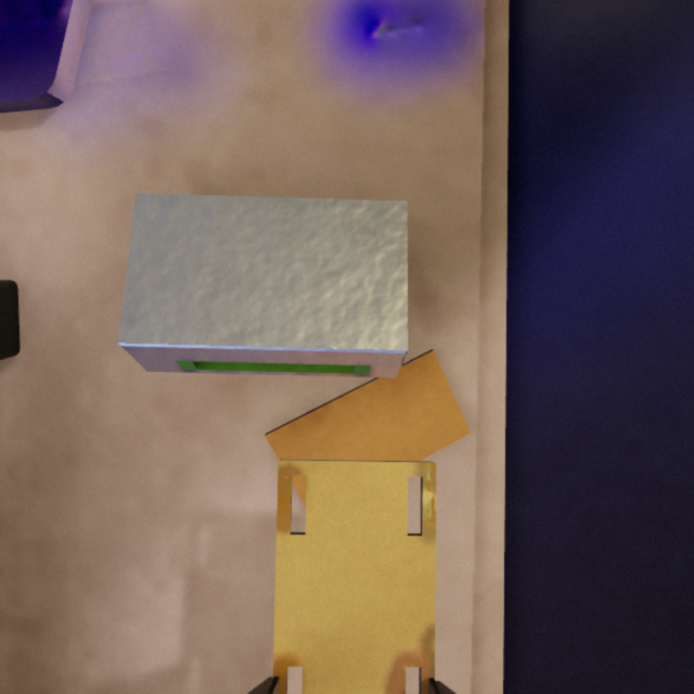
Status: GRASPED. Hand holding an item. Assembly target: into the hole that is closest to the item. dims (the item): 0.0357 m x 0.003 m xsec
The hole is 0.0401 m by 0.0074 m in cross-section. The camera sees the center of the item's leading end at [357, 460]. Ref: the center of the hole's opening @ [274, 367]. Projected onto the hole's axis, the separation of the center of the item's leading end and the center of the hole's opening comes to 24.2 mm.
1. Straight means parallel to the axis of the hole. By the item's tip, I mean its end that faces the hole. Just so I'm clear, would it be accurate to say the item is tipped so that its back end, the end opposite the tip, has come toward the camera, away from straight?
No
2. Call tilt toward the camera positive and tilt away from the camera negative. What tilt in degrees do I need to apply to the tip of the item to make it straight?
-12°
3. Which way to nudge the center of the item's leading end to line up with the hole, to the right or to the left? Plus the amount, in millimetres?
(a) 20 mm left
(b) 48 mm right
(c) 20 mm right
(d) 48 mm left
a
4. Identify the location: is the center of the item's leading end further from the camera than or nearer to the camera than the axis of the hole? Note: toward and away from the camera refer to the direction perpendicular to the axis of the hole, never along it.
Nearer
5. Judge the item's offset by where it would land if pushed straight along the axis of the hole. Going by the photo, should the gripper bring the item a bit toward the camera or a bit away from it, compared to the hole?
A bit away from the camera, 11 mm.
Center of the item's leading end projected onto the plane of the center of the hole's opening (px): [358, 358]
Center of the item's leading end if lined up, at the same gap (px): [269, 464]
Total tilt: 12°
